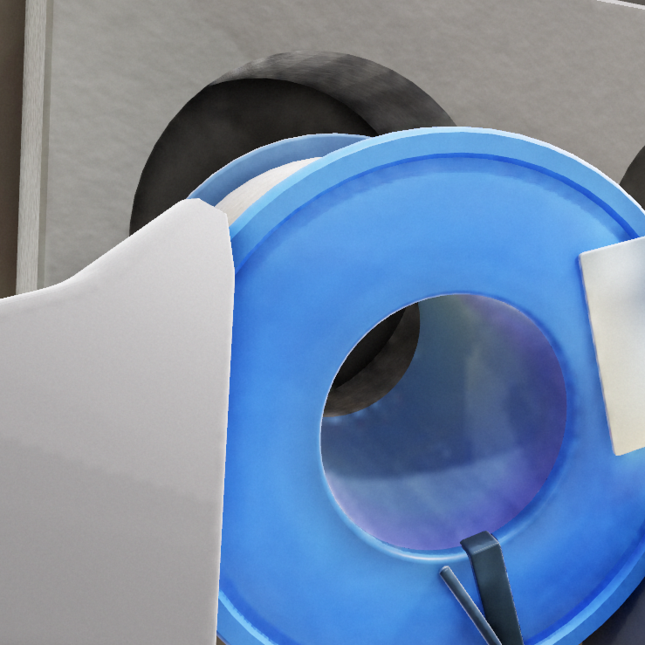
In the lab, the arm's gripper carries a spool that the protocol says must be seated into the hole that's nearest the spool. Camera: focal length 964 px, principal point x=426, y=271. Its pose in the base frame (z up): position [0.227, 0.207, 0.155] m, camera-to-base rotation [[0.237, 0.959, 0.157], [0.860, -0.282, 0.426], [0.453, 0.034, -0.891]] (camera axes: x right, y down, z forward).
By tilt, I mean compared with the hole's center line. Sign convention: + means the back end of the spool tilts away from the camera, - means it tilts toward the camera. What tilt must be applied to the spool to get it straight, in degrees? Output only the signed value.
+6.5
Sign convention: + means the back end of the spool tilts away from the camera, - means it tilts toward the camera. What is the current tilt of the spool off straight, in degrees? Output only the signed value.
-6.5
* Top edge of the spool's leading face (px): x=365, y=136
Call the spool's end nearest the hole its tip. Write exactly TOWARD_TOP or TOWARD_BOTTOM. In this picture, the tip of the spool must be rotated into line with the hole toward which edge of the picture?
TOWARD_BOTTOM
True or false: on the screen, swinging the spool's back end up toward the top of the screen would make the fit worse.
False
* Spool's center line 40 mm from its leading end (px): x=449, y=424
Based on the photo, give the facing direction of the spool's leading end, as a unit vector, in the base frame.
[-0.07, 0.15, -0.99]
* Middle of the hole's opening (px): x=328, y=246
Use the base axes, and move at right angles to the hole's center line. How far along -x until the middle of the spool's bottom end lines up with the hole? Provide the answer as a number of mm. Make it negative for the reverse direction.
+8.4
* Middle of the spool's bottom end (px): x=333, y=328
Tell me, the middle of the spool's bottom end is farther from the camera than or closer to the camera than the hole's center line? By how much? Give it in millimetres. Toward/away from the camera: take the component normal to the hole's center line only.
Closer, 2.6 mm
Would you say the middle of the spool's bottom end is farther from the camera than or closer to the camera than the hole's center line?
Closer
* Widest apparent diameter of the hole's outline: 389 px
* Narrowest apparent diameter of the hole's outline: 364 px
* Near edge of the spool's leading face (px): x=134, y=303
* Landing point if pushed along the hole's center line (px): x=300, y=320
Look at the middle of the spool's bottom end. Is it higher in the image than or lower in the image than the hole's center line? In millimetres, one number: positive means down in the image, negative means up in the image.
+10.3
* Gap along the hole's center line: 12.1 mm
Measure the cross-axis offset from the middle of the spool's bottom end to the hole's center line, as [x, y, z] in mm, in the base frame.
[-8.4, 6.5, 0.0]
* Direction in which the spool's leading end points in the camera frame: [-0.33, -0.15, 0.93]
